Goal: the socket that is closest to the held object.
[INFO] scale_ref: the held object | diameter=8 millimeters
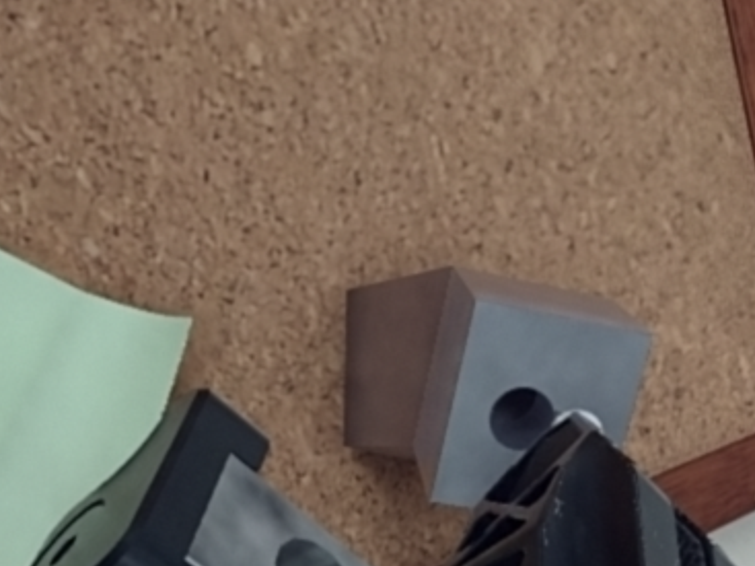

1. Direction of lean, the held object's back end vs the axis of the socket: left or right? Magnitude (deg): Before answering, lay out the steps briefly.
Leading end at (554, 409)
10 mm back along its center line: (572, 432)
If it were straight, that would be at (569, 430)
The difference has a component of 2.9 px right
At about 6.85 px/mm, that's 2.9 / 6.85 = 0.4 mm
Its back end leans asin(0.4 / 10) = 2° that way, so its leading end points left
=> right, 2°

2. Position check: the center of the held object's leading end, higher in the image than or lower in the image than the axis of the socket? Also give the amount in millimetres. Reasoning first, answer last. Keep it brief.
Leading end at (554, 409), socket at (522, 418)
Gap along the axis ≈ 0.0 mm
Pushed straight in, it lands at (554, 409)
Its miss has a component of 7.0 px up in the image
Scale that way ≈ 6.33 px/mm
Offset = 7.0 / 6.33 = 1.1 mm
=> higher, 1.1 mm

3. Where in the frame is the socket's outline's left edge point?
(488, 421)

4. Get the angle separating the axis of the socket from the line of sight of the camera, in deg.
20°

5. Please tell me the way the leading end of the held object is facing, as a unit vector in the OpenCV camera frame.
[-0.27, -0.34, 0.90]
